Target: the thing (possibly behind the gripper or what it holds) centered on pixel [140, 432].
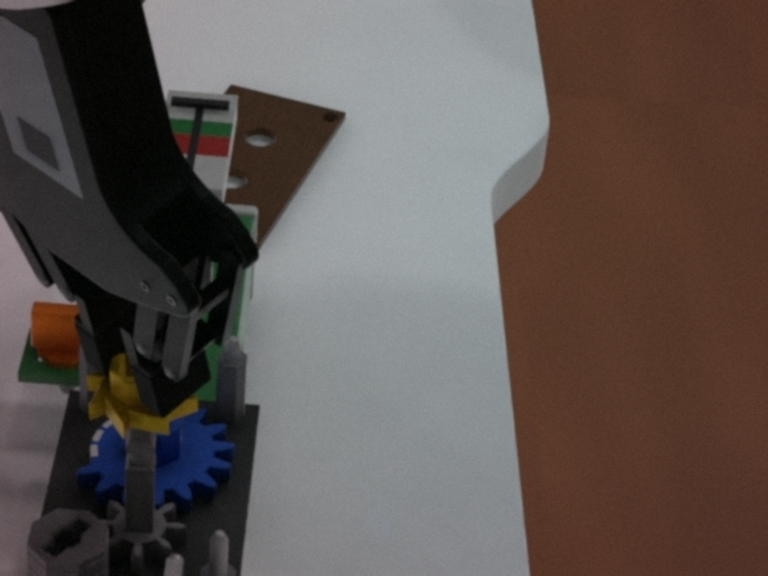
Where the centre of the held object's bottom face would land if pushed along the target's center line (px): [142, 432]
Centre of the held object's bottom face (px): [142, 400]
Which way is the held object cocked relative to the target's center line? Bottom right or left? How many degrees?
Right, 3 degrees
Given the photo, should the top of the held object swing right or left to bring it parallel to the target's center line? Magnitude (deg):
Right, 3 degrees
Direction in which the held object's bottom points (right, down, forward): [-0.03, 0.77, 0.64]
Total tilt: 3 degrees
